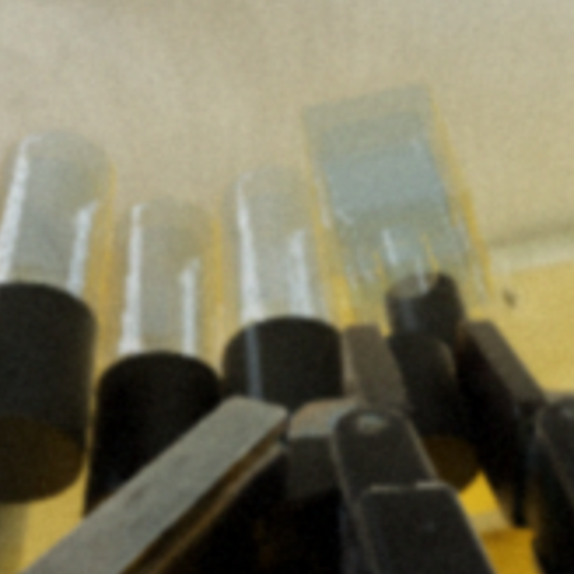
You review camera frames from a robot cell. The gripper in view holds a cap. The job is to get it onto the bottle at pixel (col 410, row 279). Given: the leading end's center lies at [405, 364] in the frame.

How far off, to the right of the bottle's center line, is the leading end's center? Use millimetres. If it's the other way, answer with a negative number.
-5.6
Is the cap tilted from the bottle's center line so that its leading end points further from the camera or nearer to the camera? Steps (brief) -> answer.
Leading end at [405, 364]
20 mm back along its center line: [423, 439]
If it were straight, that would be at [425, 447]
The difference has a component of 7.5 px nearer to the camera
At about 2.9 px/mm, that's 7.5 / 2.9 = 2.6 mm
Its rear end leans asin(2.6 / 20) = 7° that way, so its leading end points further from the camera
=> further
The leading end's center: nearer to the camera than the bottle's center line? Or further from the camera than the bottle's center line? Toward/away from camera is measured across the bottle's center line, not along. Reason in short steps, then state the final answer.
Leading end at [405, 364], bottle at [410, 279]
Gap along the axis ≈ 18.0 mm
Pushed straight on, it lands at [390, 301]
Its miss has a component of 17.2 px further from the camera
Scale that way ≈ 2.98 px/mm
Offset = 17.2 / 2.98 = 5.8 mm
=> further
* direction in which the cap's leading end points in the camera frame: [-0.04, -0.53, 0.85]
